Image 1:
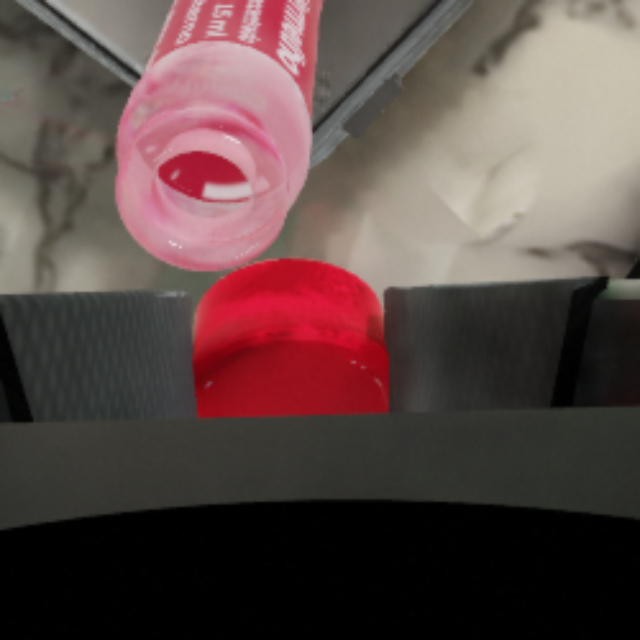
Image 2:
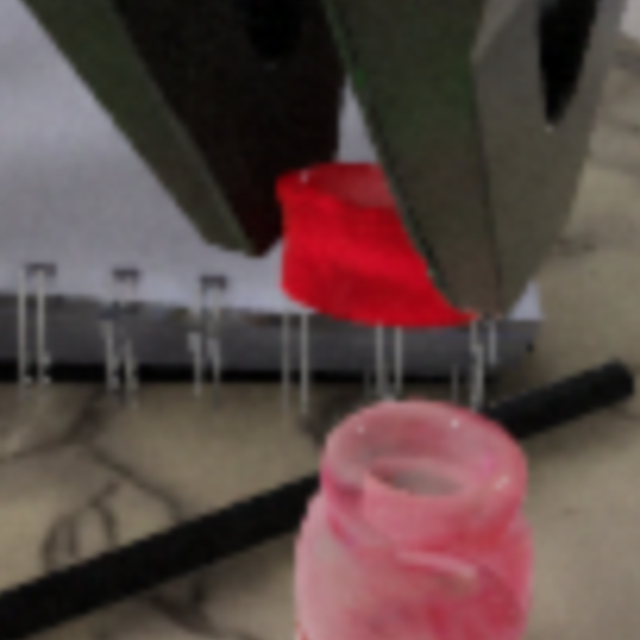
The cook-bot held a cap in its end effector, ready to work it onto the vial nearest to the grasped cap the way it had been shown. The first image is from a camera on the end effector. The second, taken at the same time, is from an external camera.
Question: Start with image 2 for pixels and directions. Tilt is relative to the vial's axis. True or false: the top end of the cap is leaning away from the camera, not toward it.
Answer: True

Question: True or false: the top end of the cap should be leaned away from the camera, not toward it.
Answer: False

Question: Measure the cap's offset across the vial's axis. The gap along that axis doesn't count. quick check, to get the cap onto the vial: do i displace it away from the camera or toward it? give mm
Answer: toward the camera, 10.0 mm

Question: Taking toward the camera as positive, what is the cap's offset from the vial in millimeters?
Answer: -10.0 mm

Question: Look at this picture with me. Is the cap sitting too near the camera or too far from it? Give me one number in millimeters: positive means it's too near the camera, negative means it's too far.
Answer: -10.0 mm

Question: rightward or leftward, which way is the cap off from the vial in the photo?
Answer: leftward

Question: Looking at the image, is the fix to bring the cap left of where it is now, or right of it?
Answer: The fix is to bring it right.
